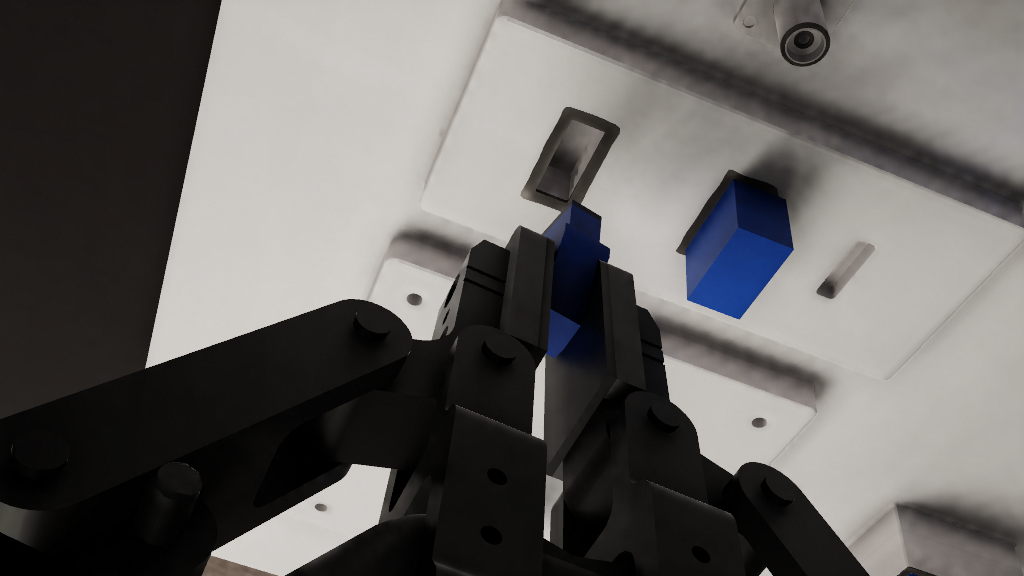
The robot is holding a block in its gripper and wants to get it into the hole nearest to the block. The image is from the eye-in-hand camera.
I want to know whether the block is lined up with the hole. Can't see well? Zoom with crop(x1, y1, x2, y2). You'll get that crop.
crop(420, 100, 720, 400)
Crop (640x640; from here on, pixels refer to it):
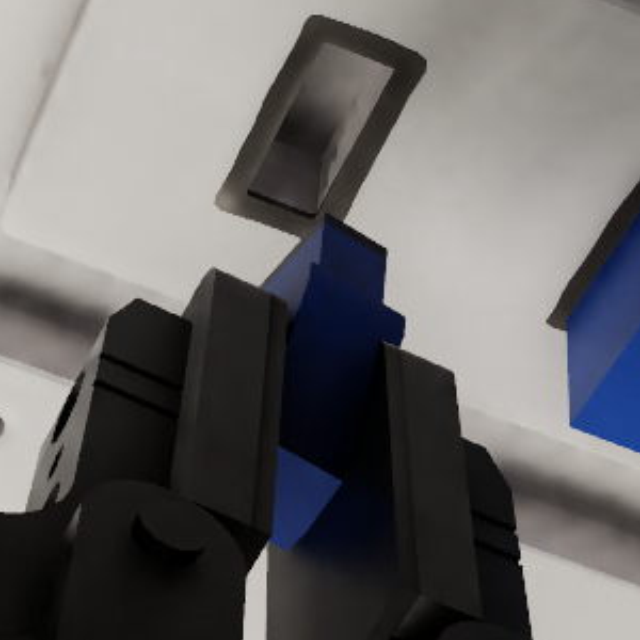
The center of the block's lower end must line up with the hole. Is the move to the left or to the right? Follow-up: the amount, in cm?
0.02 cm right
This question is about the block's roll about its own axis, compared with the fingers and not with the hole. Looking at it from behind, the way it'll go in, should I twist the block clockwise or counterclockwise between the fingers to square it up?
counterclockwise
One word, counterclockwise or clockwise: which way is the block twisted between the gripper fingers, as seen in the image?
clockwise
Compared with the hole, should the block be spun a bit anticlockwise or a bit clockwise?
anticlockwise
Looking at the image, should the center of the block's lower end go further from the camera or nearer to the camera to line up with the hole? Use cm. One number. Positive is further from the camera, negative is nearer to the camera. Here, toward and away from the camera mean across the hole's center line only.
-0.50
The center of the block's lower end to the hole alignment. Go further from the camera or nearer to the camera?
Nearer
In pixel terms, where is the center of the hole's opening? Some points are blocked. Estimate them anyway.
x=318, y=133
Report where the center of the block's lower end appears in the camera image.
x=299, y=294
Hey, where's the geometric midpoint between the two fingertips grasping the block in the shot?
x=276, y=447
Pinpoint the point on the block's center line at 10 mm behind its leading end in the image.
x=289, y=366
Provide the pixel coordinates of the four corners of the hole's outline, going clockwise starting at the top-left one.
x=323, y=39, x=397, y=69, x=314, y=221, x=244, y=194
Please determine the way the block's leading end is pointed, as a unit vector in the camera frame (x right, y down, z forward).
[0.12, -0.66, 0.74]
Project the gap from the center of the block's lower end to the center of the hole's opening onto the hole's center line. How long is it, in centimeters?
1.84 cm
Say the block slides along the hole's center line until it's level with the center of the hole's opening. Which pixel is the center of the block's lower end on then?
x=312, y=175
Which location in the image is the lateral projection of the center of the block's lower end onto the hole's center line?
x=305, y=251
